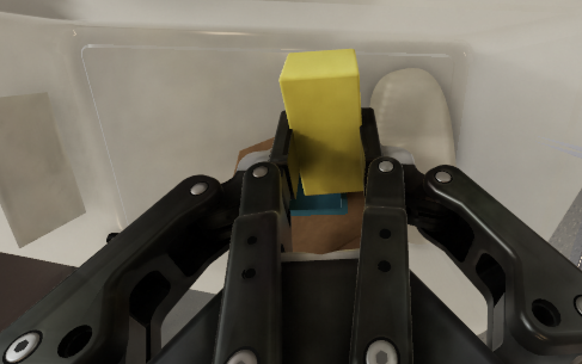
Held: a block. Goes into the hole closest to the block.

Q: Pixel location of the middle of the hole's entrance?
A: (308, 181)
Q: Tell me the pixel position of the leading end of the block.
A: (334, 174)
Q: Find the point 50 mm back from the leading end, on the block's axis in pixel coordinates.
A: (323, 85)
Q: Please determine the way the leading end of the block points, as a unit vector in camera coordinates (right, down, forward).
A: [0.05, 0.78, 0.62]
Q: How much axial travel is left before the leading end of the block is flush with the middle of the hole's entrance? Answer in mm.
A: 7.7 mm
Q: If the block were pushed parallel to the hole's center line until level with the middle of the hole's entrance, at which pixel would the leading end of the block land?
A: (335, 183)
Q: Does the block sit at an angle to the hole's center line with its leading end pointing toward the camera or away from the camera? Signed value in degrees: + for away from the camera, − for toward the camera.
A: -13
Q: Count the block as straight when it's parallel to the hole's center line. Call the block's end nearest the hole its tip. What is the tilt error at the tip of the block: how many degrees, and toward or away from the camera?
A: 13° toward the camera
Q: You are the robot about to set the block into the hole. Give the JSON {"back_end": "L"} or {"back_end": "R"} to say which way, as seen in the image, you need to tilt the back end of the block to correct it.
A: {"back_end": "R"}
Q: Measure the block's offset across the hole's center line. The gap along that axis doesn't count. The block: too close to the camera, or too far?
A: Too close
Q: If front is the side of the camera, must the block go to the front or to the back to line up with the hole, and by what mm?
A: To the back, 2.6 mm.
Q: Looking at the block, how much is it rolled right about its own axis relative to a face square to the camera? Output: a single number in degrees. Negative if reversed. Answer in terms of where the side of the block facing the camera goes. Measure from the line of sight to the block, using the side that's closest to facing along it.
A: -4
